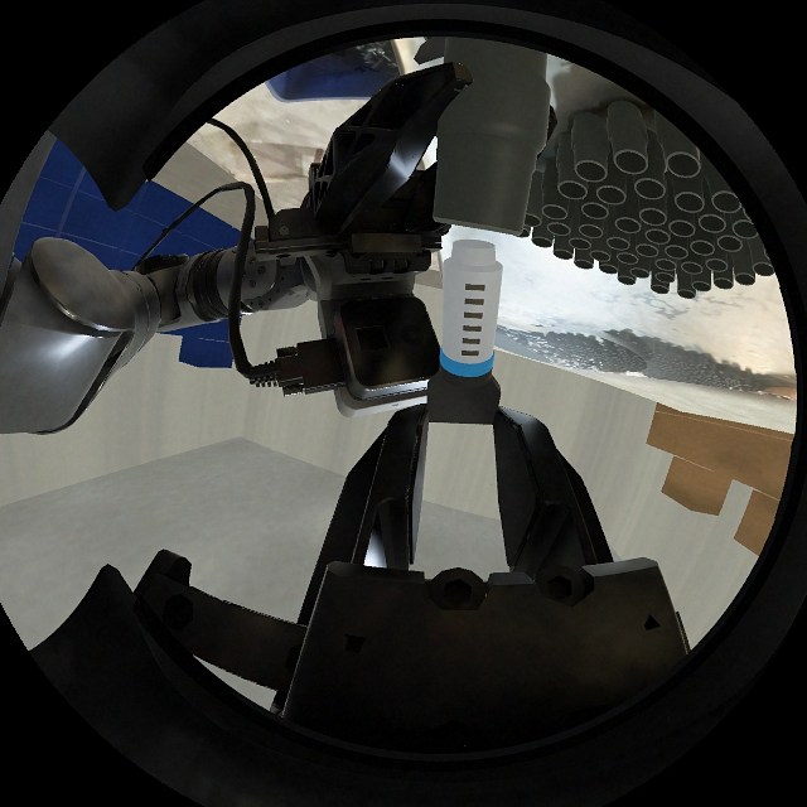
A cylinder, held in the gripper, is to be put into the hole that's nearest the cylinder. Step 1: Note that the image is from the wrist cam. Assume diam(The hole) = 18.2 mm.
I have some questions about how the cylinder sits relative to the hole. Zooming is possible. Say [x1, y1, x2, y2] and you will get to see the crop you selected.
[380, 190, 610, 420]
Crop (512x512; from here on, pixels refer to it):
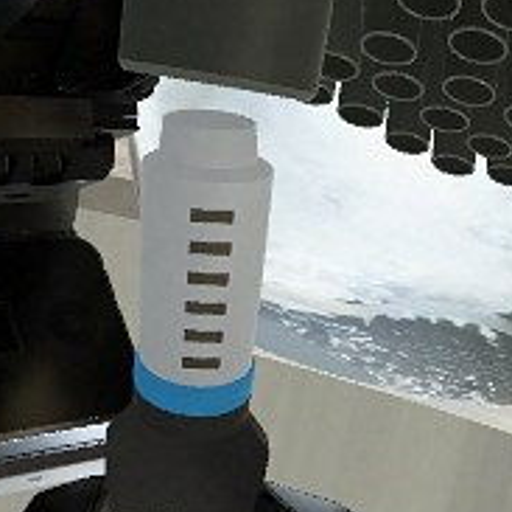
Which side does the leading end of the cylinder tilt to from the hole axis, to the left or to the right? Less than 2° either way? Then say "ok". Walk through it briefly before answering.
Leading end at (209, 119)
50 mm back along its center line: (184, 471)
If it were straight, that would be at (146, 495)
The difference has a component of 33.0 px to the right
At about 7.04 px/mm, that's 33.0 / 7.04 = 4.7 mm
Its back end leans asin(4.7 / 50) = 5° that way, so its leading end points to the left
So: Left
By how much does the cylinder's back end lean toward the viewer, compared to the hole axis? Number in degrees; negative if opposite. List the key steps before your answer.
Leading end at (209, 119)
50 mm back along its center line: (184, 471)
If it were straight, that would be at (146, 495)
The difference has a component of 27.0 px away from the viewer
At about 4.11 px/mm, that's 27.0 / 4.11 = 6.6 mm
Its back end leans asin(6.6 / 50) = 8° that way, so its leading end points toward the viewer
So: -8
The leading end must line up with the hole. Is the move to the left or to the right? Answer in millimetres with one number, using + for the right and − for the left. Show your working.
Leading end at (209, 119), hole at (216, 81)
Gap along the axis ≈ 4.2 mm
Pushed straight in, it lands at (215, 80)
Its miss has a component of 1.9 px to the left
Scale that way ≈ 9.57 px/mm
Offset = 1.9 / 9.57 = 0.2 mm
So: 0.2
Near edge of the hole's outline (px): (216, 84)
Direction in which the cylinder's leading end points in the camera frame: [-0.05, -0.74, -0.67]
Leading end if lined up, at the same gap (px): (211, 119)
